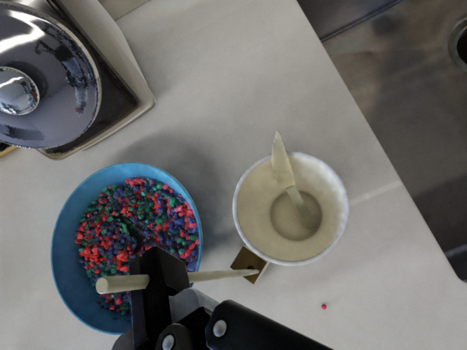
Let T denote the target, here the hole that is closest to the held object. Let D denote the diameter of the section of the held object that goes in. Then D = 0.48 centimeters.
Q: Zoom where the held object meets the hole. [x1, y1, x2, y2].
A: [210, 220, 310, 320]
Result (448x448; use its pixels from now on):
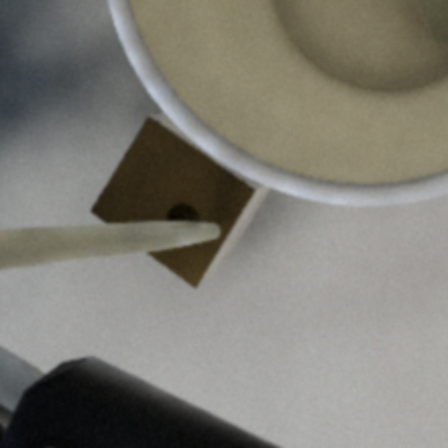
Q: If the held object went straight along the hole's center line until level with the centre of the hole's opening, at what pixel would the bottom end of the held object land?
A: x=216, y=229
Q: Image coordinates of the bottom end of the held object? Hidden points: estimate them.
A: x=213, y=230
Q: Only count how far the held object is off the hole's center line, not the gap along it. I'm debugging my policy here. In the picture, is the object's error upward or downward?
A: Downward
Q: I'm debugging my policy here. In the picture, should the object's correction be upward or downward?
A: Upward
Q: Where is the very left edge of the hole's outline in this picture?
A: x=166, y=220
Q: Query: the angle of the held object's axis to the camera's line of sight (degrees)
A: 13
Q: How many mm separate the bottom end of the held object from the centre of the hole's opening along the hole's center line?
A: Can't tell exactly when looking along the axis: probably 0 to 19 mm. A side view would help.
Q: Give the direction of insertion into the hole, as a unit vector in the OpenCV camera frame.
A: [0.24, 0.19, 0.95]
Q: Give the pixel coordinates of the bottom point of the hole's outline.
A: x=183, y=238
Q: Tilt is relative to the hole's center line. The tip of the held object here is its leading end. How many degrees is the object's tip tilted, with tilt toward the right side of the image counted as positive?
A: 3°
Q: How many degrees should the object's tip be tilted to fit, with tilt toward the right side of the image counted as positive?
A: -3°
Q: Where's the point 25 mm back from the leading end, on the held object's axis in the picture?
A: x=186, y=233
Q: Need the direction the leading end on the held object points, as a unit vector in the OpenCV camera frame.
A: [0.30, 0.27, 0.92]
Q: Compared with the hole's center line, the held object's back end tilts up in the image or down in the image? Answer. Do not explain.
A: Up
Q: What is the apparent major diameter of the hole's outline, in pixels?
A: 35
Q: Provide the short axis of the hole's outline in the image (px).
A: 33
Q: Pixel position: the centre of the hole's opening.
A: x=182, y=220
